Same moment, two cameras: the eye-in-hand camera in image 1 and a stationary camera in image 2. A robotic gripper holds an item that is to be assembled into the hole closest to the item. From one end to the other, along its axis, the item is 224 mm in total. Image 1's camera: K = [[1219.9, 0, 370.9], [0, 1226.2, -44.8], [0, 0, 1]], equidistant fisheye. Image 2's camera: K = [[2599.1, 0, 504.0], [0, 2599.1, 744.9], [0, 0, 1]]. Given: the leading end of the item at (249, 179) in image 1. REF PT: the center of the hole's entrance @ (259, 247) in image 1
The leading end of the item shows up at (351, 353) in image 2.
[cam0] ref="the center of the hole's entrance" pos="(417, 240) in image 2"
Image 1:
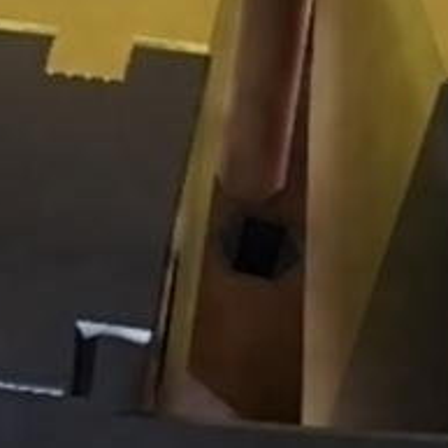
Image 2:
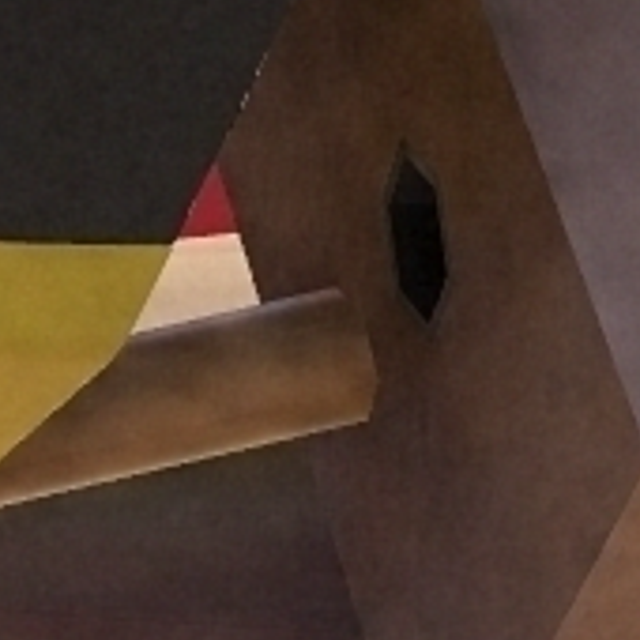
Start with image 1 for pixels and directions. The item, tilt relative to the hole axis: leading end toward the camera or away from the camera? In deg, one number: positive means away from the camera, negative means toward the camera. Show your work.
Leading end at (249, 179)
10 mm back along its center line: (258, 110)
If it were straight, that would be at (264, 116)
The difference has a component of 4.9 px away from the camera
At about 6.45 px/mm, that's 4.9 / 6.45 = 0.8 mm
Its back end leans asin(0.8 / 10) = 5° that way, so its leading end points toward the camera
=> -5
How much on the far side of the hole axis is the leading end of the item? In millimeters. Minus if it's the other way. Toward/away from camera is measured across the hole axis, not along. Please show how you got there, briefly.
Image 1: leading end at (249, 179), hole at (259, 247)
Image 2: leading end at (351, 353), hole at (417, 240)
Let g be the gap along the axis, d the offset away from image 1's camera, and s the offset to the right in image 1
s ≈ -3.0 mm
In image 1 it looks 7.1 mm out along the axis: 0.65 g + 0.76 d + 0.01 s = 7.1
In image 2 it looks 4.5 mm out along the axis: 0.94 g + 0.14 d + 0.3 s = 4.5
Solving: g = 5.0 mm, d = 5.1 mm
=> 5.1
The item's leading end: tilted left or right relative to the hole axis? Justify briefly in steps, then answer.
Leading end at (249, 179)
10 mm back along its center line: (258, 110)
If it were straight, that would be at (264, 116)
The difference has a component of 6.7 px left
At about 9.37 px/mm, that's 6.7 / 9.37 = 0.7 mm
Its back end leans asin(0.7 / 10) = 4° that way, so its leading end points right
=> Right
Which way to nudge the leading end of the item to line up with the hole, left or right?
Right
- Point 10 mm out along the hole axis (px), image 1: (275, 188)
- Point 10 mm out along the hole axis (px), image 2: (252, 257)
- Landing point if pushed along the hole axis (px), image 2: (431, 344)
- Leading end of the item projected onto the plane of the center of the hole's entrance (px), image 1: (242, 207)
